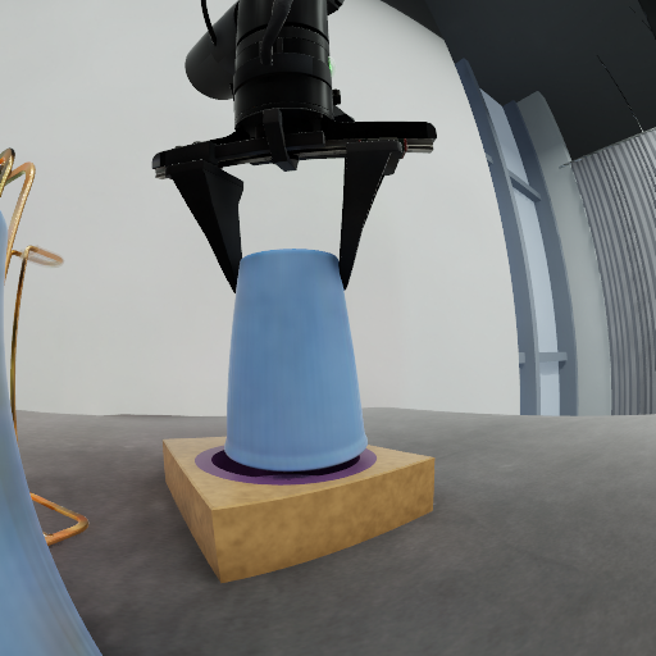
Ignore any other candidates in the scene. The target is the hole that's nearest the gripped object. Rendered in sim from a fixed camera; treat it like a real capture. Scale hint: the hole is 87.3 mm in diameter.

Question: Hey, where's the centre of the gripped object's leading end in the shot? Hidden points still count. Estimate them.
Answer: [295, 443]
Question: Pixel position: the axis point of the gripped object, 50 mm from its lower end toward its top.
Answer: [292, 359]
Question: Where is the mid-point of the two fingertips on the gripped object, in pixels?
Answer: [291, 292]
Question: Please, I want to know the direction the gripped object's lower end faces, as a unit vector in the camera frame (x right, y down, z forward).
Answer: [0.03, 1.00, 0.00]
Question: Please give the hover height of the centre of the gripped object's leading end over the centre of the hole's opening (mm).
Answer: 7.9 mm
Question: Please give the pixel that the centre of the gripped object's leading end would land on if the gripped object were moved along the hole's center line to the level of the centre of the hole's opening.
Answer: [296, 456]
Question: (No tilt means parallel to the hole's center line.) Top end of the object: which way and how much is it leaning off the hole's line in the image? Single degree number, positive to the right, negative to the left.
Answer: -1.6°
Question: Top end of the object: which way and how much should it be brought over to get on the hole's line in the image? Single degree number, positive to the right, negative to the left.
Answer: 1.6°
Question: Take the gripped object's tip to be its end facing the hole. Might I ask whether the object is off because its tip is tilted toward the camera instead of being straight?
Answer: No
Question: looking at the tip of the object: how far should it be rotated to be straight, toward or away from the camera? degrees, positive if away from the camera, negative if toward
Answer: -7.9°
